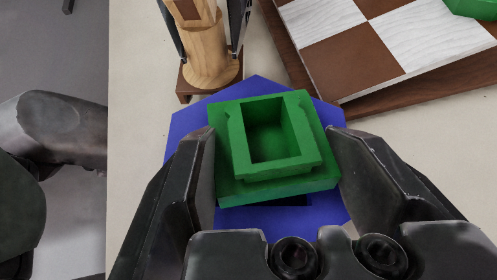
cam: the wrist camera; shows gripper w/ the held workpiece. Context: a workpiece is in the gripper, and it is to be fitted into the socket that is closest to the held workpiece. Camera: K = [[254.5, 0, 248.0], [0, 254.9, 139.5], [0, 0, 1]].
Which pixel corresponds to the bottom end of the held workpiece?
(266, 149)
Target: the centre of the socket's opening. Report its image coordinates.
(256, 156)
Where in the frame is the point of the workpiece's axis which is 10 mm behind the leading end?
(266, 136)
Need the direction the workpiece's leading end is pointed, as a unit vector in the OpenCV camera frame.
[0.04, 0.54, 0.84]
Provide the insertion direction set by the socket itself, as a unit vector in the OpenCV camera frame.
[0.06, 0.47, 0.88]
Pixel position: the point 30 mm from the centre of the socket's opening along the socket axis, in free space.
(253, 120)
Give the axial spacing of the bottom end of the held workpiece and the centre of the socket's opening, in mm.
6.5 mm
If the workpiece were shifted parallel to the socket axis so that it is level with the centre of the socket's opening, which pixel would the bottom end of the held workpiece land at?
(266, 155)
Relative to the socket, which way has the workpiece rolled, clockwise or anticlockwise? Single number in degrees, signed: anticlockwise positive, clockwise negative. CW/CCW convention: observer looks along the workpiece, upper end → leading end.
+10
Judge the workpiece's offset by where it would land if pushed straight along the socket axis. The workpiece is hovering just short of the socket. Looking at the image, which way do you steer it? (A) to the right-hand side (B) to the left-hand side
B
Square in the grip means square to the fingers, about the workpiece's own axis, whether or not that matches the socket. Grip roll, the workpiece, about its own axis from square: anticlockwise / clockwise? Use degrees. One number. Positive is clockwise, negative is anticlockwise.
-8
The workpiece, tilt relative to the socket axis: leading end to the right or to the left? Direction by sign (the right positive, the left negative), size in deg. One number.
-1
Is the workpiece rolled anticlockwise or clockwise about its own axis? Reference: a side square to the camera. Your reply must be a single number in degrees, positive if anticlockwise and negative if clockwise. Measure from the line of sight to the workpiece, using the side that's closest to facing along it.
+14
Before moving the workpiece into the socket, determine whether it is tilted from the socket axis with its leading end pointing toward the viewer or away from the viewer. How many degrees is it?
toward, 4 deg
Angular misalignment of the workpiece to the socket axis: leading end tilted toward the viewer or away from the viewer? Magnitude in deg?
toward, 4 deg
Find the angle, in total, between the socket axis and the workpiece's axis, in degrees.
5 deg
